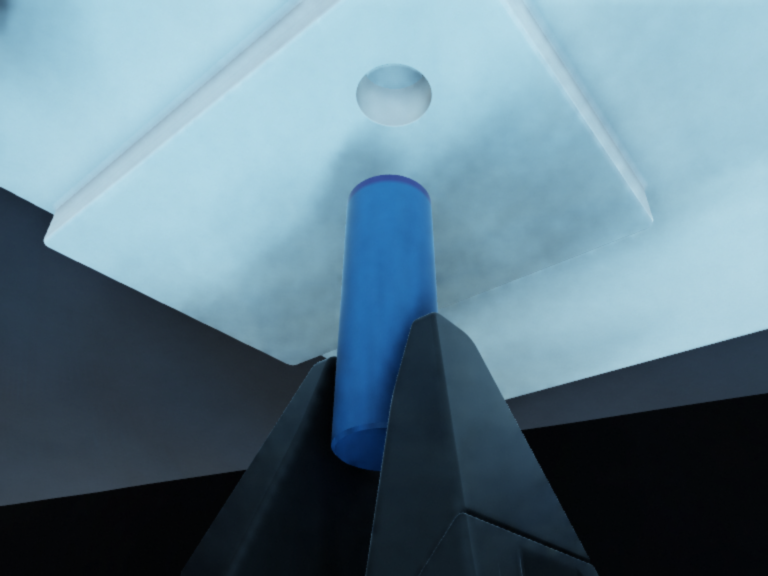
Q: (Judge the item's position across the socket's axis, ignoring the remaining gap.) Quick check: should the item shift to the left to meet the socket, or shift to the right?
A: It should shift to the right.

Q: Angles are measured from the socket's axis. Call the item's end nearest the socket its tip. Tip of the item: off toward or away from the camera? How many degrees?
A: Away, 5°

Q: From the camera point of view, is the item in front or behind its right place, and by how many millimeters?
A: In front, 2.0 mm

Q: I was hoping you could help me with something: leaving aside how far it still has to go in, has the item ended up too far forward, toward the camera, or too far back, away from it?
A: forward

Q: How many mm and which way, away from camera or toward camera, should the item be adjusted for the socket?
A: 2.0 mm away from the camera.
